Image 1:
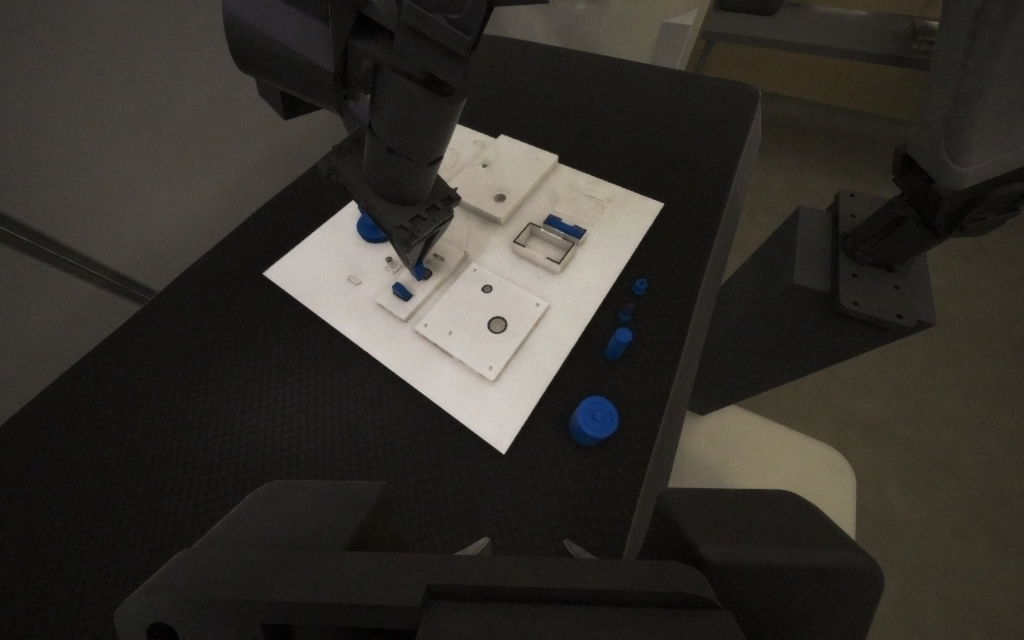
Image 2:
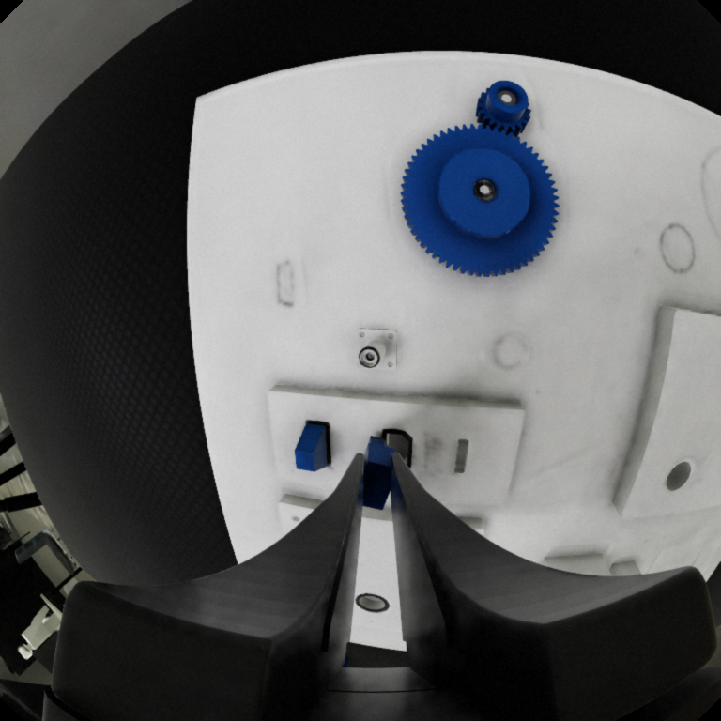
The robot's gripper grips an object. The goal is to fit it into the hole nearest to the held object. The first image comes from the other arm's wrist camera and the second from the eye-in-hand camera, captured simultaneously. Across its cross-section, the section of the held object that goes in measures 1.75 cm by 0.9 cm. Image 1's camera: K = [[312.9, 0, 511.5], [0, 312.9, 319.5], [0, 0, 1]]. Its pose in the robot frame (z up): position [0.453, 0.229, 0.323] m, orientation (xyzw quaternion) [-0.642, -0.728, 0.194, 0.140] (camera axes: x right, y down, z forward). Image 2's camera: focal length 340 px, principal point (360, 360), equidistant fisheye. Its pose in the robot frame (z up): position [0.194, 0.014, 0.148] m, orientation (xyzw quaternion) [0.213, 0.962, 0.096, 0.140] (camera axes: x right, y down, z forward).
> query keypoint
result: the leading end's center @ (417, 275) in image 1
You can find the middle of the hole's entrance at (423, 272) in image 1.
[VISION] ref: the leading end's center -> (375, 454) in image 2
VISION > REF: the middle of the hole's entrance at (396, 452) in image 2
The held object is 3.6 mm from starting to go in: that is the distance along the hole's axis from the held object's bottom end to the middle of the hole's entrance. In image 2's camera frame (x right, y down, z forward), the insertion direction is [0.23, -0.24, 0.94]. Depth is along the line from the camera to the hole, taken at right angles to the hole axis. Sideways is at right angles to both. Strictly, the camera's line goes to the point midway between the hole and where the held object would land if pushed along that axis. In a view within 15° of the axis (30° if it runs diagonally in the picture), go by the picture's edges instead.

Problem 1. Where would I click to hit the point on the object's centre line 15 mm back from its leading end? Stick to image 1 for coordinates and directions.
(415, 266)
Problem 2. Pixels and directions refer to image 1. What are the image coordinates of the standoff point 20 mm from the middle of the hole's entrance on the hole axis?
(418, 262)
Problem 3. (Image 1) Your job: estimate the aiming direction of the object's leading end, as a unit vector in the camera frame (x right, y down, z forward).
[-0.06, 0.61, 0.79]
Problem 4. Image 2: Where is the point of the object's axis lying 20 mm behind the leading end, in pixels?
(375, 479)
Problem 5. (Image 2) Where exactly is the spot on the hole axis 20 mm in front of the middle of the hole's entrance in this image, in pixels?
(389, 476)
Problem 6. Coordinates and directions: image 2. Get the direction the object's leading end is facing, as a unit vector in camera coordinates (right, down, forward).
[0.03, -0.24, 0.97]
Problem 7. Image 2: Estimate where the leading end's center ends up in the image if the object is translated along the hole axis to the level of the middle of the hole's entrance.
(376, 450)
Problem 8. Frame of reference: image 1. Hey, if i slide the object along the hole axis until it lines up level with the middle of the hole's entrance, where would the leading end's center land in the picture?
(418, 277)
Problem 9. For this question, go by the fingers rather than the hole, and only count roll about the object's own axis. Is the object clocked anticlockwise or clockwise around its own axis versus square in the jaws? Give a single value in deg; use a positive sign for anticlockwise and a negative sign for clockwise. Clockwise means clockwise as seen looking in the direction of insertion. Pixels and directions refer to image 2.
-15
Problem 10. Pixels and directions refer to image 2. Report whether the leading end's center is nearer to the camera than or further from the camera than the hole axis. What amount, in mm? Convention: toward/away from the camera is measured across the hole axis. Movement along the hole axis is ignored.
Further, 2.4 mm
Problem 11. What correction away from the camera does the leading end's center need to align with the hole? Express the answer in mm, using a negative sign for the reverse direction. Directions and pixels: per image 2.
-2.4
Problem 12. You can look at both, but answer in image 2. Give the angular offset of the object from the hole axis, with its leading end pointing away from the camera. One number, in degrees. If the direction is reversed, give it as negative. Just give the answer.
3
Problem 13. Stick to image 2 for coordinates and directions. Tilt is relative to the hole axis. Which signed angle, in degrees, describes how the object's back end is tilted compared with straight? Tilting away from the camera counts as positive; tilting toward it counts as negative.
-3°
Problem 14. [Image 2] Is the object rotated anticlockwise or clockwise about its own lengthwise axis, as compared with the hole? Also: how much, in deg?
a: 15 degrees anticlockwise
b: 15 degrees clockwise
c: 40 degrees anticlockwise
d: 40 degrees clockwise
b
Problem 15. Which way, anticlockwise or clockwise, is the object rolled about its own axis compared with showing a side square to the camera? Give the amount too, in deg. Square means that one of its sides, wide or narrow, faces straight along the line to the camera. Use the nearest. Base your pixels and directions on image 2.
Clockwise, 17 degrees
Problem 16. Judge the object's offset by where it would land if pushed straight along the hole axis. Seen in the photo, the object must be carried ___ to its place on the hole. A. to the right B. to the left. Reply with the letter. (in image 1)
A
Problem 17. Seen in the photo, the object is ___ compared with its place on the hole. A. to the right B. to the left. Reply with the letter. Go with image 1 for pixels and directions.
B
